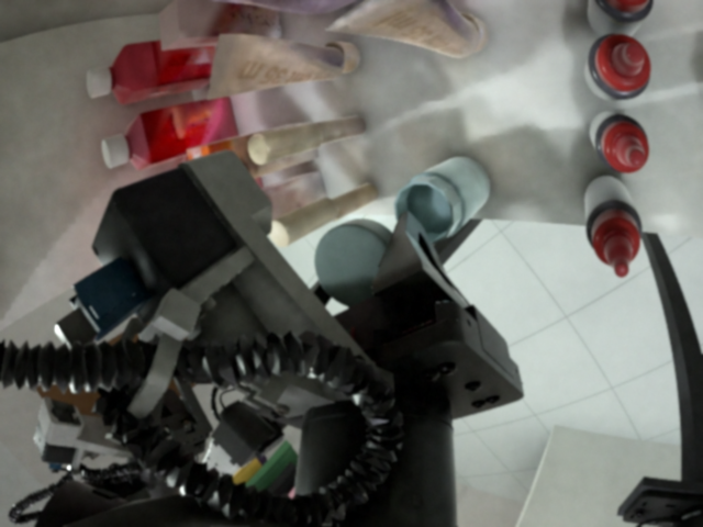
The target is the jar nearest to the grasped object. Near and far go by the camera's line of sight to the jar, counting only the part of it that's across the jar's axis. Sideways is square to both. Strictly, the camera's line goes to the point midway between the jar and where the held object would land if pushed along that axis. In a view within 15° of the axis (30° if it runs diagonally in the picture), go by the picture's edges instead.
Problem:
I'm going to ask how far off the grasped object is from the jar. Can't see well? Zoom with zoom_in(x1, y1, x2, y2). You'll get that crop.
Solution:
zoom_in(310, 150, 500, 340)
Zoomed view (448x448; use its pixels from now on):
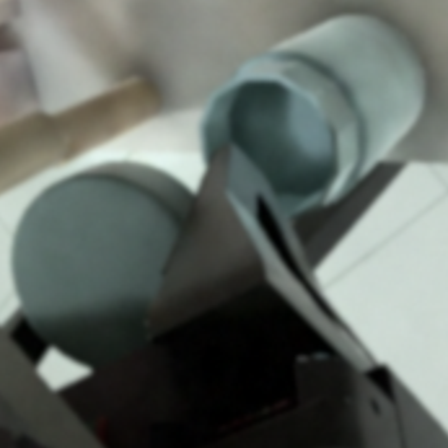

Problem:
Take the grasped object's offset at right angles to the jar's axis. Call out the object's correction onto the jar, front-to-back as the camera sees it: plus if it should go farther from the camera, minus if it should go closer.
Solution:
-21.5 mm

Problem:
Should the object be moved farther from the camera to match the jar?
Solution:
No

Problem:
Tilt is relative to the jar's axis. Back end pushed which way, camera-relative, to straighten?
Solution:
Away from the camera.

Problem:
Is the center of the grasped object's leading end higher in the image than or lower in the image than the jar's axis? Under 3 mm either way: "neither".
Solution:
neither

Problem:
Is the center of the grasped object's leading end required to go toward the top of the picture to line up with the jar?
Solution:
yes
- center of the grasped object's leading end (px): (130, 255)
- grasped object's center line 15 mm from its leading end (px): (102, 277)
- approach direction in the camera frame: [0.59, -0.42, 0.69]
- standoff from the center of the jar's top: 34.3 mm
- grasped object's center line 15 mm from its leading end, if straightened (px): (88, 286)
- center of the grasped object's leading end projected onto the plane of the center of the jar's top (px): (210, 197)
